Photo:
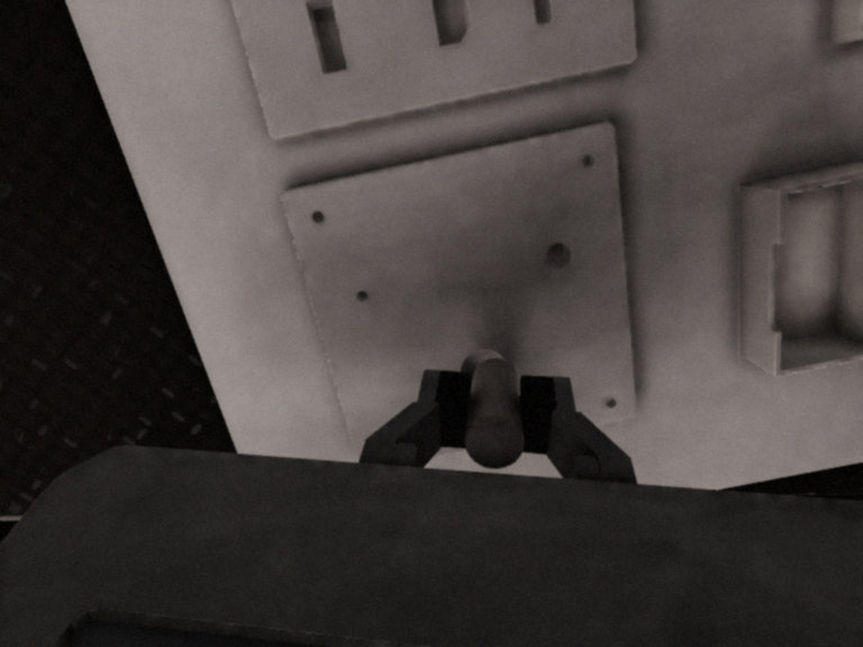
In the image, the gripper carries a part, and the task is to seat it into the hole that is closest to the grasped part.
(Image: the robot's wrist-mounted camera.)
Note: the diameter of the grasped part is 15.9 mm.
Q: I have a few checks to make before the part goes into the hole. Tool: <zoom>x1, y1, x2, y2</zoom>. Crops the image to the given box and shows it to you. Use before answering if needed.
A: <zoom>380, 330, 590, 540</zoom>
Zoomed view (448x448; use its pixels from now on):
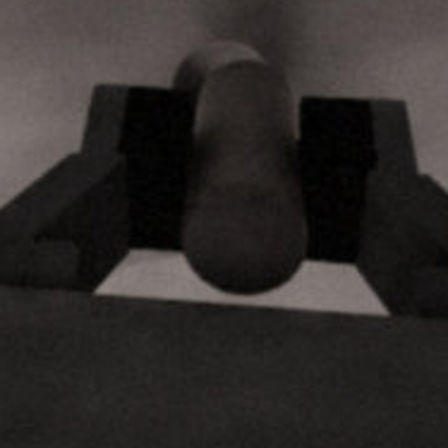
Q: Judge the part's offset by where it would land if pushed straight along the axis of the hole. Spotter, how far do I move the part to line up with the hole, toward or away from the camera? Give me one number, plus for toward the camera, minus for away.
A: +1.5 mm
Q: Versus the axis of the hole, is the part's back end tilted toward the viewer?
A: Yes
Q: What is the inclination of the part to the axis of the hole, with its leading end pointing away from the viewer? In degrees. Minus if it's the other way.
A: +7
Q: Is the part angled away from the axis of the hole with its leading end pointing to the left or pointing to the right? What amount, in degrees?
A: 7 degrees right
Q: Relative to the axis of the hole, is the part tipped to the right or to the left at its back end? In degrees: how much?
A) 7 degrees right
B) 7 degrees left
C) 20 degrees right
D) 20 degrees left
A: B
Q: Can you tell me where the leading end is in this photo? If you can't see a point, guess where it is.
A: (245, 103)
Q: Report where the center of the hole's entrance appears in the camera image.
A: (222, 87)
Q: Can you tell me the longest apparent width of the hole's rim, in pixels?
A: 99
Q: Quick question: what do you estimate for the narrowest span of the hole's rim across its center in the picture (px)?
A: 90
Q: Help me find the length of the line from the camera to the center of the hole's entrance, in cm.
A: 19.1 cm
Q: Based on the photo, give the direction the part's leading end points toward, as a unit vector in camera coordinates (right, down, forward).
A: [0.12, -0.25, 0.96]
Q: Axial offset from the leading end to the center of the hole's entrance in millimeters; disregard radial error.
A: 5.5 mm
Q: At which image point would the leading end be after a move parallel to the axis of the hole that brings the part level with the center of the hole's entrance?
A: (240, 90)
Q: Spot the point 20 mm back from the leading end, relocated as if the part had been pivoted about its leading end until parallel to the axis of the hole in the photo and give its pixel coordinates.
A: (266, 159)
